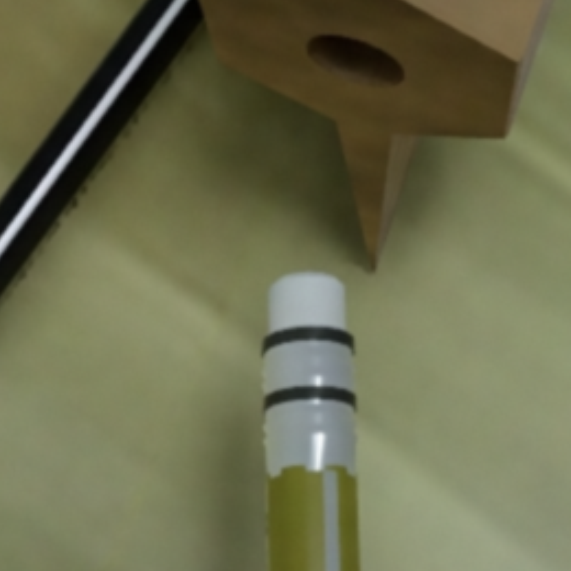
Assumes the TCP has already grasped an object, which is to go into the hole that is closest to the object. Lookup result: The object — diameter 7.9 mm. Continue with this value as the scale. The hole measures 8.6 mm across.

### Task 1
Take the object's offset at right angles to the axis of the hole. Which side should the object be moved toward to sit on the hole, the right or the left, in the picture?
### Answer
left
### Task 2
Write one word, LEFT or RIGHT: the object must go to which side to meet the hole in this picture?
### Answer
LEFT
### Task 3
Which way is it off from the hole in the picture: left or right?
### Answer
Right
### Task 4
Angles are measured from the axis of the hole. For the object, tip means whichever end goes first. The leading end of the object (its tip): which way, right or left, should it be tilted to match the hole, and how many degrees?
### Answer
Right, 19°
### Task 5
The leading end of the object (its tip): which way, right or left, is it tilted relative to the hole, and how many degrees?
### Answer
Left, 19°
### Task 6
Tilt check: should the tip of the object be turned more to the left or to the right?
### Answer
right
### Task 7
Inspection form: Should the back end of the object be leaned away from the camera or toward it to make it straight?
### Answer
The back end should be leaned 9° away from the camera.
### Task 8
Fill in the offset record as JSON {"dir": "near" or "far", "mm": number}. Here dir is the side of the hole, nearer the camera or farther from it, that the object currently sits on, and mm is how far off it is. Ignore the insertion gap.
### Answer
{"dir": "far", "mm": 4.7}
